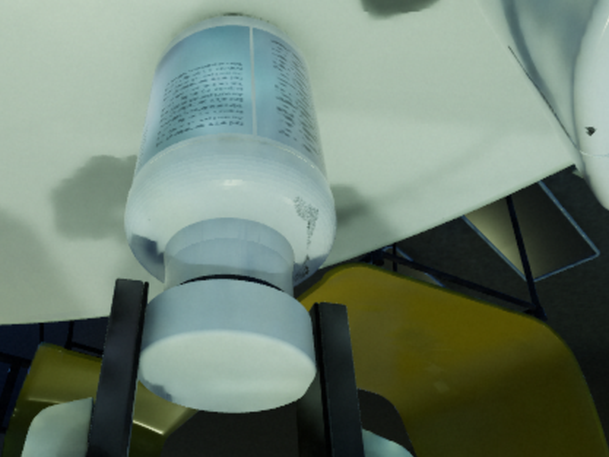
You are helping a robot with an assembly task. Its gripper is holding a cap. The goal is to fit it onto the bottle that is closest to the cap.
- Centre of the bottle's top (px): [227, 312]
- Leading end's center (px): [225, 327]
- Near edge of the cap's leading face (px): [226, 279]
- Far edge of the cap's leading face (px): [225, 365]
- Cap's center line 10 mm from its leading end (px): [224, 368]
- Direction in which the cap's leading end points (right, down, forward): [0.06, -0.71, 0.70]
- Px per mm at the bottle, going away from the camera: 2.2
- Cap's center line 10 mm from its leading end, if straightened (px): [225, 368]

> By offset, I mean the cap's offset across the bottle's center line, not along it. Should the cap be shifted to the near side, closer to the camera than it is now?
Yes

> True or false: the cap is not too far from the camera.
False
